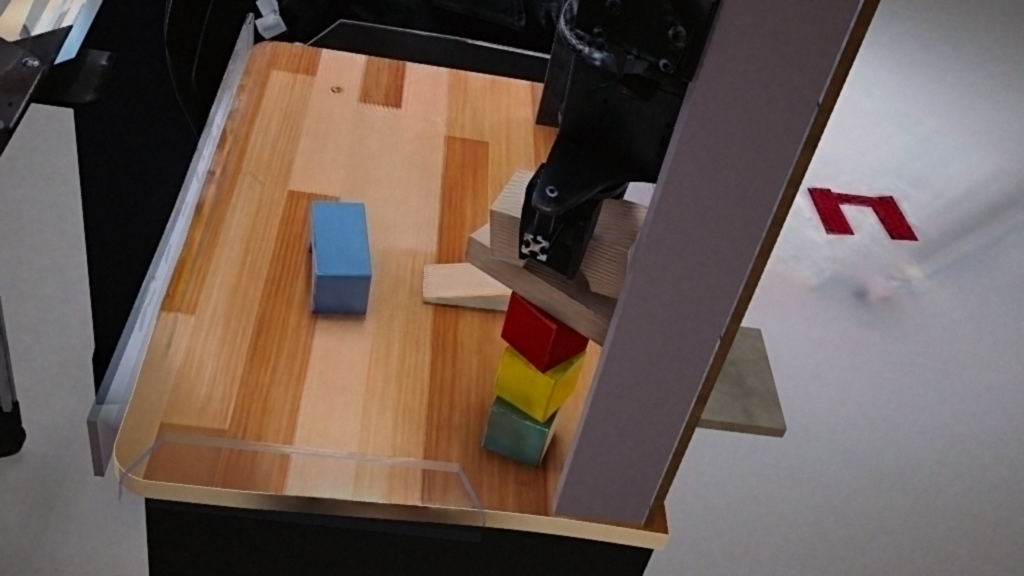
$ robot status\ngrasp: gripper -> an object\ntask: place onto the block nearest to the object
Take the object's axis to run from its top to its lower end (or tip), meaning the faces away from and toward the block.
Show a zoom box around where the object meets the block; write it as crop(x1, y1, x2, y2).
crop(380, 90, 730, 440)
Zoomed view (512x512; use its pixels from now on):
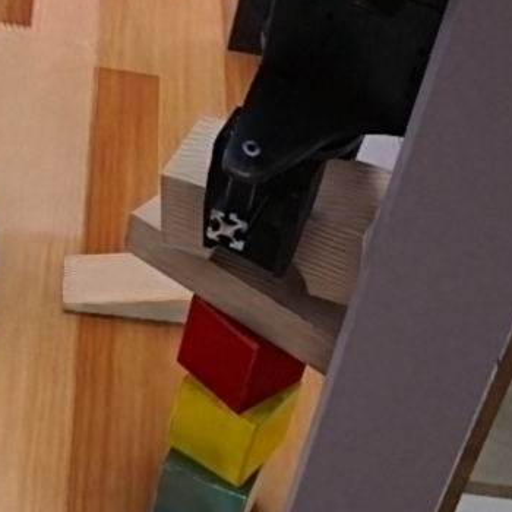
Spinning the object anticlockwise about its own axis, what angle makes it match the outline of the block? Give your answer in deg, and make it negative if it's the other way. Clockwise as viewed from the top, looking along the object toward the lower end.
-13
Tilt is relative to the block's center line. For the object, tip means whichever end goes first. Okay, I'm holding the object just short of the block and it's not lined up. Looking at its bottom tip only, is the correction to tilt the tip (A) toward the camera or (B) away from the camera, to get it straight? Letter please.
A
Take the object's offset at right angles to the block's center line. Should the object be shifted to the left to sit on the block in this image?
No
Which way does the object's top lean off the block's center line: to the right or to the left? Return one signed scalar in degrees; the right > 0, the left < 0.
-9
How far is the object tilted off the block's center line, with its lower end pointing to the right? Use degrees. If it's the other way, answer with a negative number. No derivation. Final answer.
+9
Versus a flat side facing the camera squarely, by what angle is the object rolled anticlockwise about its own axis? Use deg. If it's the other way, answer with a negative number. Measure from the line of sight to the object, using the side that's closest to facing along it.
-20
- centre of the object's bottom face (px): (275, 246)
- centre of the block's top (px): (276, 264)
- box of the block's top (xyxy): [128, 173, 428, 366]
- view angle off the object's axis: 45°
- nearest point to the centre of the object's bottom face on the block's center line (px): (281, 246)
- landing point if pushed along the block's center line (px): (270, 264)
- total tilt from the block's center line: 12°
